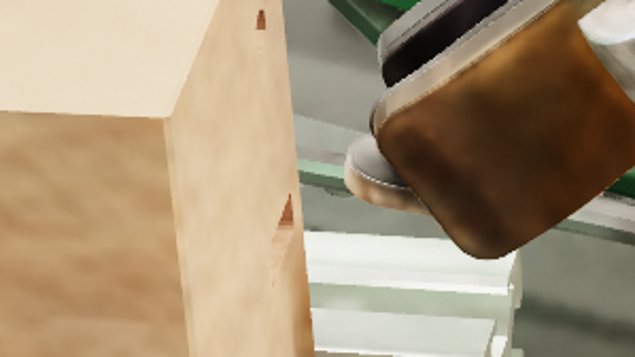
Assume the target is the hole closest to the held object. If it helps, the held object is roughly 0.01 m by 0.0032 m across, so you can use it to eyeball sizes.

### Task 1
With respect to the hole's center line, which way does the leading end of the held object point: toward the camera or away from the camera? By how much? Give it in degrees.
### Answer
toward, 19.2 degrees

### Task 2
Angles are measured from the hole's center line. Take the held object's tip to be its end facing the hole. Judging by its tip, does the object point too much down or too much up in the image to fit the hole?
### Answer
up

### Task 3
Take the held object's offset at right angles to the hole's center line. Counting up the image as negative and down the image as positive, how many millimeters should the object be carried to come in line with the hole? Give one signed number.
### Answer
+8.6 mm
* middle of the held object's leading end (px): (345, 164)
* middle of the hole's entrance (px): (281, 240)
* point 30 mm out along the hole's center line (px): (553, 253)
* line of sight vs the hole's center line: 77.5 degrees
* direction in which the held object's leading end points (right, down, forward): [-0.97, -0.18, -0.17]
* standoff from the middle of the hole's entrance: 7.2 mm
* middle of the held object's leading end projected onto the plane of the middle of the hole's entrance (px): (280, 160)
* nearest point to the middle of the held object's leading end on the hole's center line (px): (346, 243)
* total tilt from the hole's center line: 20.7 degrees
